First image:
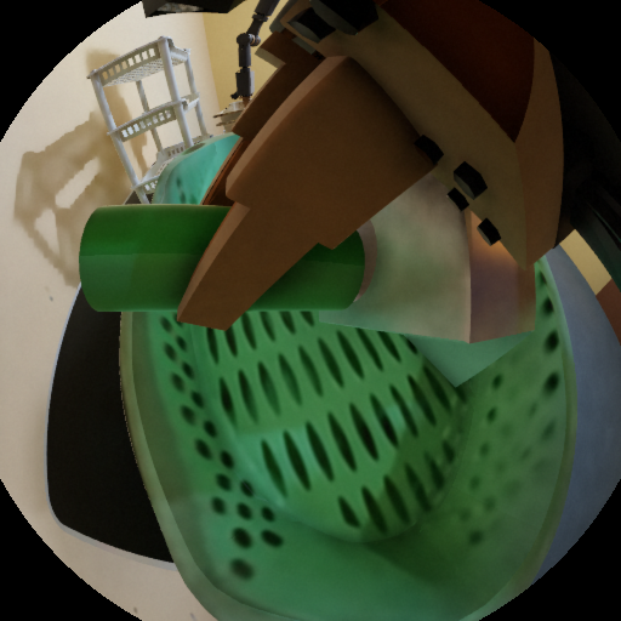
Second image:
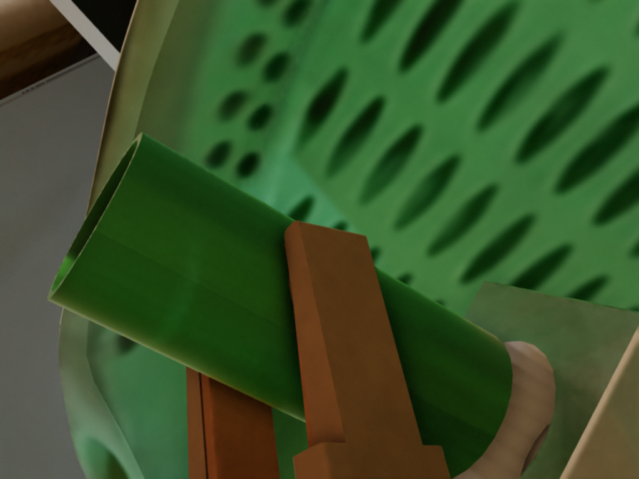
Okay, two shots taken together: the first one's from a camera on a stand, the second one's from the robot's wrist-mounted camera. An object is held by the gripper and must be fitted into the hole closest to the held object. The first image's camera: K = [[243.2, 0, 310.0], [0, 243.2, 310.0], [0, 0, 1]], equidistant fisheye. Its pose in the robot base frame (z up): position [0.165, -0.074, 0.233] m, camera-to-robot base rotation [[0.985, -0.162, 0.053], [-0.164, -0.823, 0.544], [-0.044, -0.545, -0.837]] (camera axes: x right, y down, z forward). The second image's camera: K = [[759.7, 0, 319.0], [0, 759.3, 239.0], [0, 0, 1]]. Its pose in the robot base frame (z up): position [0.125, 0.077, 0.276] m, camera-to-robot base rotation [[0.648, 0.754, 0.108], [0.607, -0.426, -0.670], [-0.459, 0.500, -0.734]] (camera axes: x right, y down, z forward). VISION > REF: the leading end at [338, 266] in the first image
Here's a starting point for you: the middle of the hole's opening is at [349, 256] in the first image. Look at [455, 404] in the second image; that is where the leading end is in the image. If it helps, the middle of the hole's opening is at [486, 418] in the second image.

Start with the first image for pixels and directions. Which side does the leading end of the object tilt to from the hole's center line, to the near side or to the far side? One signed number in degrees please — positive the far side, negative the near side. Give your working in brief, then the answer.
If it were straight, the object would be seen about 63° from end-on
It's seen about 60° from end-on
Its rear end leans 63 - 60 = 3° to the near side, so its leading end points to the far side
=> 3

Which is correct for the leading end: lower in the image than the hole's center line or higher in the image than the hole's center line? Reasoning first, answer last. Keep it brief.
Leading end at [338, 266], hole at [349, 256]
Gap along the axis ≈ 4.7 mm
Pushed straight in, it lands at [350, 267]
Its miss has a component of 11.5 px toward the bottom of the picture
Scale that way ≈ 2.82 px/mm
Offset = 11.5 / 2.82 = 4.1 mm
=> Lower

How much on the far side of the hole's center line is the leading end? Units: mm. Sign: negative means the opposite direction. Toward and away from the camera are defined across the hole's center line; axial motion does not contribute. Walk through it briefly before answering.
The first image: leading end at [338, 266], hole at [349, 256]
The second image: leading end at [455, 404], hole at [486, 418]
Let g be the gap along the axis, d the offset away from the first image's camera, and s the offset downward in the first image
s ≈ 4.1 mm
In the first image it looks 3.3 mm out along the axis: 0.87 g + 0.49 d - 0.01 s = 3.3
In the second image it looks 0.7 mm across the axis (down is positive): -0.99 d - 0.17 s = 0.7
Solving: g = 4.6 mm, d = -1.4 mm
=> -1.4

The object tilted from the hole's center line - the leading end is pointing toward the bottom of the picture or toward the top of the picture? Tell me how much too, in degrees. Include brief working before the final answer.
Leading end at [338, 266]
50 mm back along its center line: [182, 257]
If it were straight, that would be at [183, 258]
The difference has a component of 1.1 px toward the top of the picture
At about 3.45 px/mm, that's 1.1 / 3.45 = 0.3 mm
Its rear end leans asin(0.3 / 50) = 0° that way
=> 0°
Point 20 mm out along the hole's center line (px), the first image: [295, 250]
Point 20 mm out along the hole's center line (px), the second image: [406, 370]
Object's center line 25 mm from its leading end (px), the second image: [350, 349]
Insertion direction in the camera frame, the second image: [0.79, 0.52, 0.33]
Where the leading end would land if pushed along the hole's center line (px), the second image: [473, 415]

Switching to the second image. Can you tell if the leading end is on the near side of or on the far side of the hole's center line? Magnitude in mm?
Far side, 4.2 mm

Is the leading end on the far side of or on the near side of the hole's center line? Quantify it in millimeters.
Far side, 4.2 mm
